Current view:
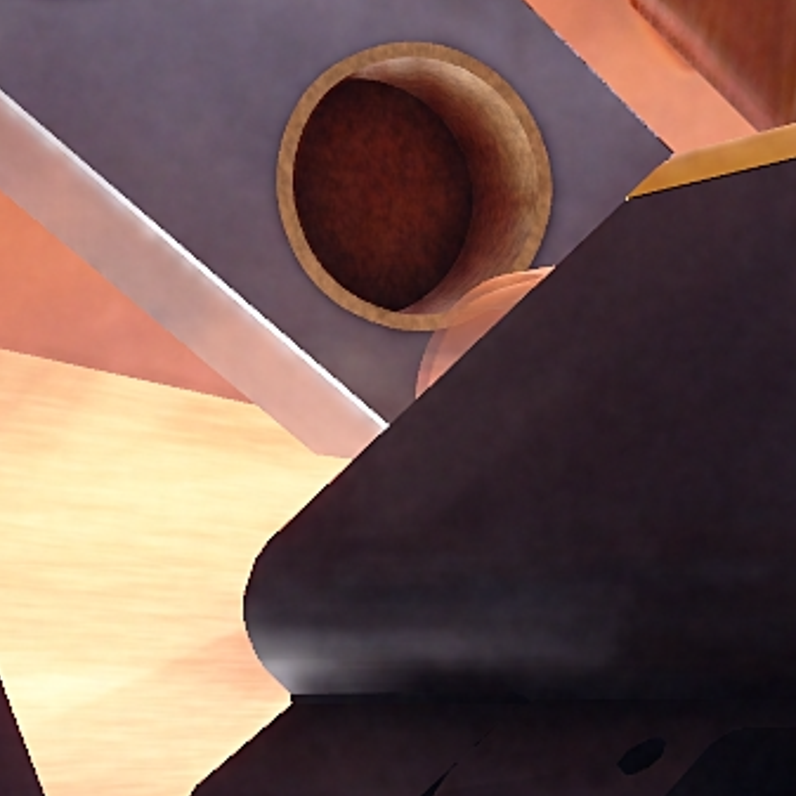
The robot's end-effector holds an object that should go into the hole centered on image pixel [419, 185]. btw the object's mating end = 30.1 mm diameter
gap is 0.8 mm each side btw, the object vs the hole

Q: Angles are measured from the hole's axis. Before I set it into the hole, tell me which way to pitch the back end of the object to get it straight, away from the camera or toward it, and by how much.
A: Toward the camera by 9°
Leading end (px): (525, 398)
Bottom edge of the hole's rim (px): (429, 314)
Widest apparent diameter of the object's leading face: 254 px
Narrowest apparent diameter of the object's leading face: 210 px
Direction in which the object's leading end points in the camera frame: [-0.68, 0.06, 0.73]
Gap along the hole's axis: 26 mm
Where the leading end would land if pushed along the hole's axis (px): (433, 394)
